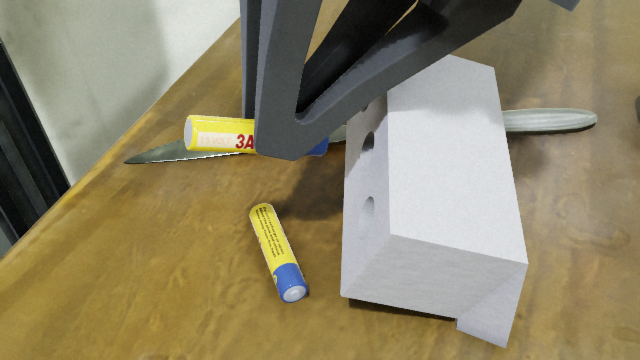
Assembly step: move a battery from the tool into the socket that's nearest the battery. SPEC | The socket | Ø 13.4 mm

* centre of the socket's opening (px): [366, 151]
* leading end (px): [324, 140]
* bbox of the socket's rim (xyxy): [359, 131, 374, 171]
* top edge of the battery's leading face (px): [325, 124]
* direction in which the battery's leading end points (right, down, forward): [0.88, 0.02, 0.47]
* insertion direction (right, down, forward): [0.95, 0.22, 0.21]
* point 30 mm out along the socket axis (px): [277, 128]
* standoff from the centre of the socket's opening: 14 mm
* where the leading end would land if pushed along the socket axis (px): [366, 151]
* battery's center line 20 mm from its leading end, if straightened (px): [263, 125]

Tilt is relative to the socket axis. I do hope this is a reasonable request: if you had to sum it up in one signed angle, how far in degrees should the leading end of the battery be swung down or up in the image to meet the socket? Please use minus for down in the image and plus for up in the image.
-9°

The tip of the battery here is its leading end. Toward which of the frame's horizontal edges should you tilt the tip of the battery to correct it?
Toward the bottom edge

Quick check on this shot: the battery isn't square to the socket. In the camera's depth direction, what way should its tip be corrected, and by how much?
Toward the camera, 17°

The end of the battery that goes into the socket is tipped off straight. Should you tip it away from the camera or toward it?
toward
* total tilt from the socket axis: 19°
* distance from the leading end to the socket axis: 0 mm
